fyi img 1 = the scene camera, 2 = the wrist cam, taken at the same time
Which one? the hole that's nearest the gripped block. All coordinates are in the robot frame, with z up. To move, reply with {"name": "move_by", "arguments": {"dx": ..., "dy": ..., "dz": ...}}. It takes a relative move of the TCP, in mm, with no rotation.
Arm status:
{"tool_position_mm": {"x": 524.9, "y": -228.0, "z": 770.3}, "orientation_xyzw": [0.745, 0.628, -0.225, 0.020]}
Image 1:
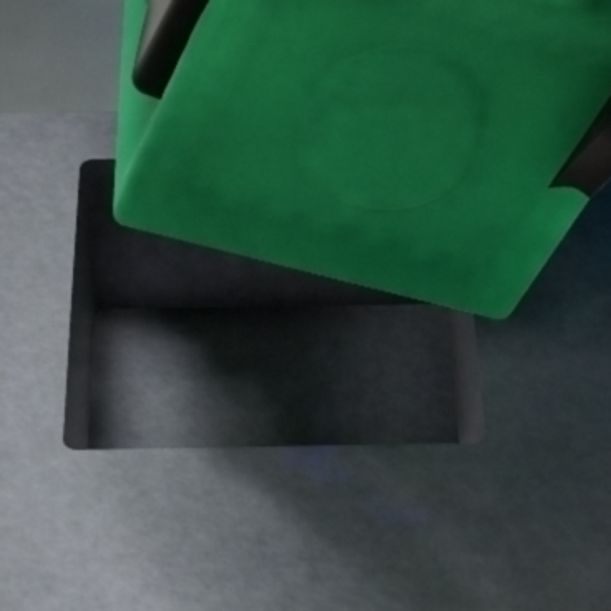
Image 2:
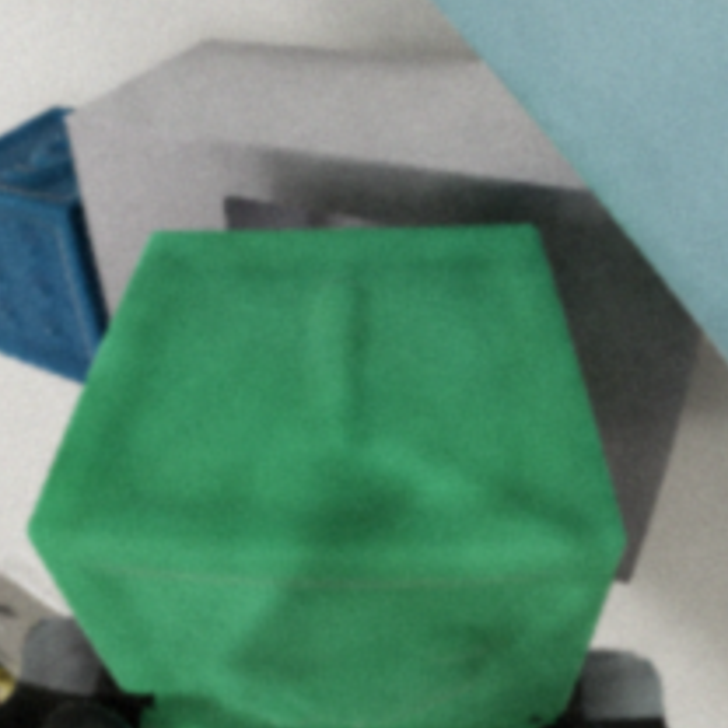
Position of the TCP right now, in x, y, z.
{"x": 524.9, "y": -228.0, "z": 770.3}
